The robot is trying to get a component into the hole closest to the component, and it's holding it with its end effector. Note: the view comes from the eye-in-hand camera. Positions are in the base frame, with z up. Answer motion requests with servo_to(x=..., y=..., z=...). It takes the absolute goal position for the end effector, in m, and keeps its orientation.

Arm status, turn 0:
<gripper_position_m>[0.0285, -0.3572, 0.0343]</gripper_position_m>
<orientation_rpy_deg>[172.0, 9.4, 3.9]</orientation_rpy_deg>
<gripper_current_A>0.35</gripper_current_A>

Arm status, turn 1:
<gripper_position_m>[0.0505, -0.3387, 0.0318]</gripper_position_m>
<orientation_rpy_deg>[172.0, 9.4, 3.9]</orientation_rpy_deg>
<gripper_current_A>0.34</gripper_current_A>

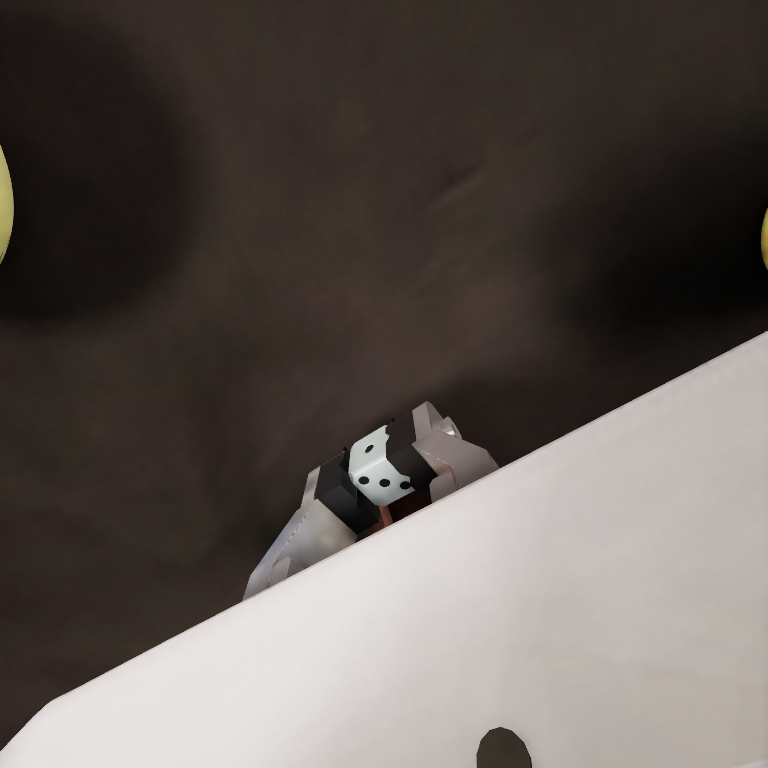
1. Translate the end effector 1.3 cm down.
servo_to(x=0.0505, y=-0.3387, z=0.0188)
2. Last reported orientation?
[172.0, 9.4, 3.9]
